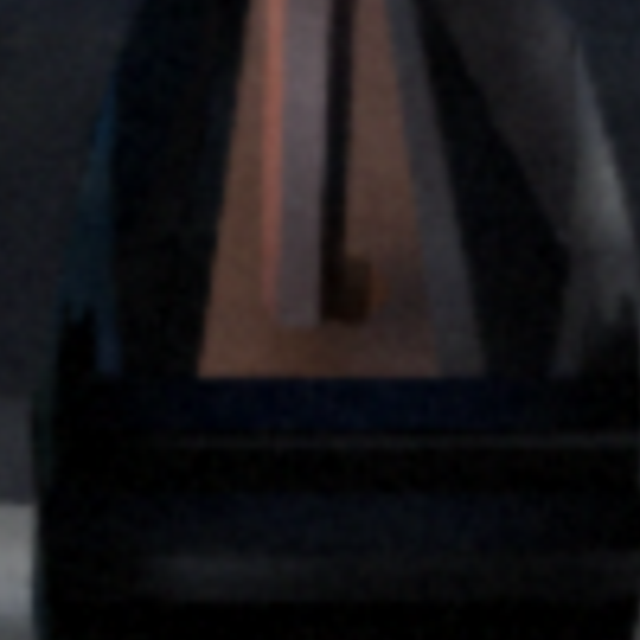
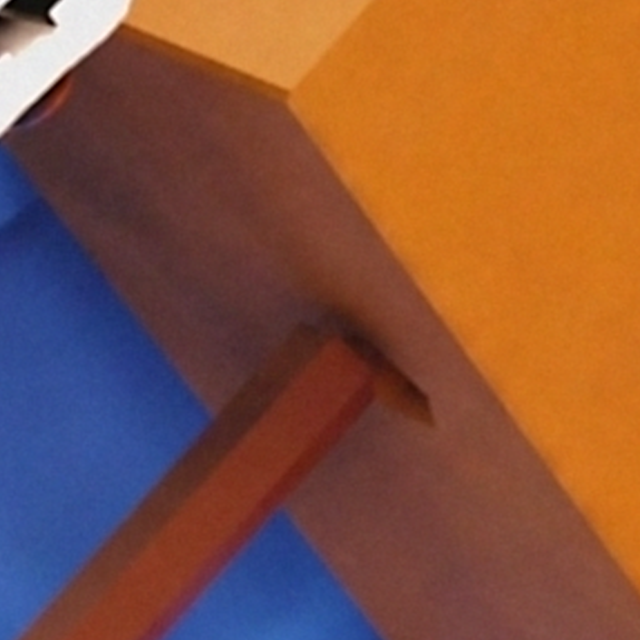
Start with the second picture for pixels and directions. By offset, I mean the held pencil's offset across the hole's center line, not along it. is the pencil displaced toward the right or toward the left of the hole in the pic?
toward the left
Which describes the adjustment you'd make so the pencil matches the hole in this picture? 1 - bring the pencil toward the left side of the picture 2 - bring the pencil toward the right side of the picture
2
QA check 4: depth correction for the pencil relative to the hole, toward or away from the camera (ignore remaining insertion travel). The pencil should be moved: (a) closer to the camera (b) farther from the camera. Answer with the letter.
b
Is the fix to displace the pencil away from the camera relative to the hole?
Yes
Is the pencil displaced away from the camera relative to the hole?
No
